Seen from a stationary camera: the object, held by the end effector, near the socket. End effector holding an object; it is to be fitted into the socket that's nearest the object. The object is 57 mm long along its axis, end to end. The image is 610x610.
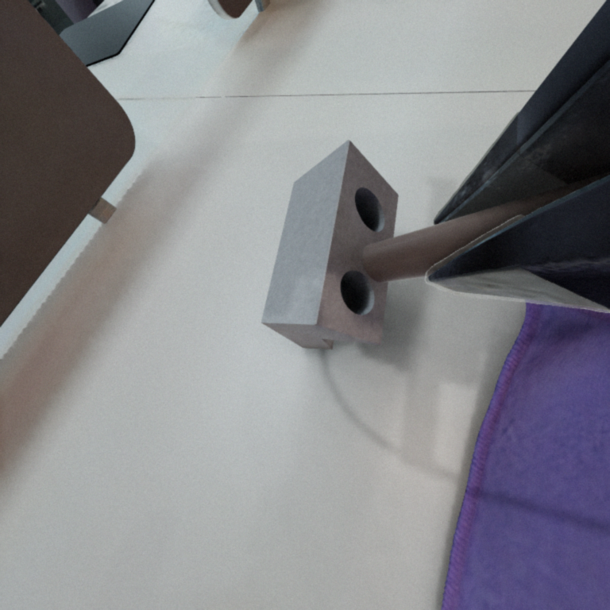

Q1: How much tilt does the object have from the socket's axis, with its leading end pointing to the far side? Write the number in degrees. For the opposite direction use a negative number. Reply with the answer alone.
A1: 1
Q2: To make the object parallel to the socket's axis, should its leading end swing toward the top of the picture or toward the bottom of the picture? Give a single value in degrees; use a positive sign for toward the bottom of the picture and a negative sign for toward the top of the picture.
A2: 0
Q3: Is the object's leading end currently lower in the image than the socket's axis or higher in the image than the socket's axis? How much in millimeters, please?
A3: Higher, 8.9 mm
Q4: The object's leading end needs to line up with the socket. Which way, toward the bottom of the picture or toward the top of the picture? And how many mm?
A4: Down, 8.9 mm
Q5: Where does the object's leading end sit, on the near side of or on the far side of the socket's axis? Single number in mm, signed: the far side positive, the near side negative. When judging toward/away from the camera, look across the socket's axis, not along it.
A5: 3.5
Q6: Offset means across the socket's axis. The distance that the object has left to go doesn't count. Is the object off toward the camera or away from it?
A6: away
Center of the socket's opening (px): (358, 292)
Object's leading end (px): (375, 264)
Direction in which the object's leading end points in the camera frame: [-0.62, 0.04, 0.79]
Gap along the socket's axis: 6.0 mm
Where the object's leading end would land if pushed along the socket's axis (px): (361, 267)
